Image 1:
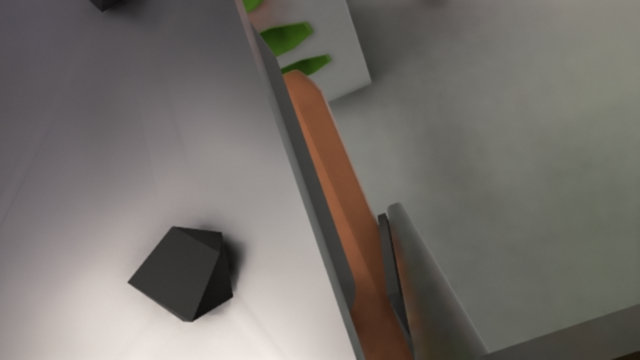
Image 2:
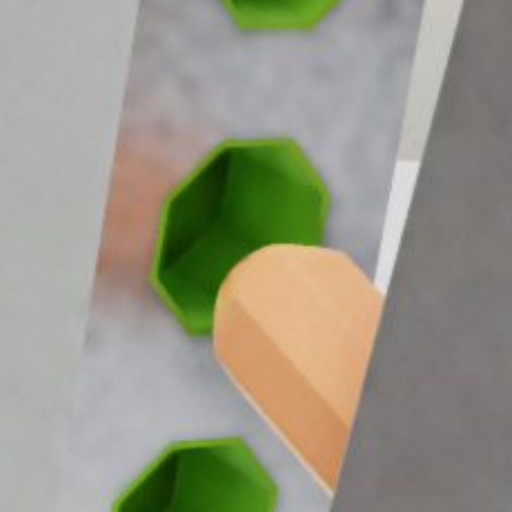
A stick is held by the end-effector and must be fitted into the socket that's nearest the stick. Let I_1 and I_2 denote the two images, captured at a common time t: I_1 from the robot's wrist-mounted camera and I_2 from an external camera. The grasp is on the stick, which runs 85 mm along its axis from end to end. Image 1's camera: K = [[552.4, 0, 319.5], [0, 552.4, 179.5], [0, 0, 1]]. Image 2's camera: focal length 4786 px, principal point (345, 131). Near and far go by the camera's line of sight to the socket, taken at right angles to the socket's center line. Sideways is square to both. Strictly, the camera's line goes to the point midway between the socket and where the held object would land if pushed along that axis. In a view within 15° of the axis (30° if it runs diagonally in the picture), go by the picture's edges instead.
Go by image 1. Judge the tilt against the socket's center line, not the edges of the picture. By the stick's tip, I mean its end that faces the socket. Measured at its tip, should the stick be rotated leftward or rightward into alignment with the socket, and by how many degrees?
Rightward, 2°
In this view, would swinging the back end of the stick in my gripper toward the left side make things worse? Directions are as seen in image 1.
No
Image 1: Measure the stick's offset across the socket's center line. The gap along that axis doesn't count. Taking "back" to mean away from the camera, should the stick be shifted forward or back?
forward
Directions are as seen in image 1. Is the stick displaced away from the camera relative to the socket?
Yes
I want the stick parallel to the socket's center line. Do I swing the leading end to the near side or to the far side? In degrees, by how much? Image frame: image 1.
far side, 14°
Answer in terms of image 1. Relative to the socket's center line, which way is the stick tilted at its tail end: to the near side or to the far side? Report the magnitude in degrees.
far side, 14°
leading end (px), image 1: (274, 78)
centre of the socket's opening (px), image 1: (263, 47)
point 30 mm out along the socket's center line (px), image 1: (316, 179)
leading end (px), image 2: (261, 287)
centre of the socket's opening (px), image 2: (240, 236)
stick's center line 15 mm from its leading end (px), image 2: (333, 369)
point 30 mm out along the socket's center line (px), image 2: (407, 333)
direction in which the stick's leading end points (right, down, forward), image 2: [-0.51, -0.54, 0.67]
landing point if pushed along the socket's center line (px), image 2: (228, 268)
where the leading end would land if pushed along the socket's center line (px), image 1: (263, 52)
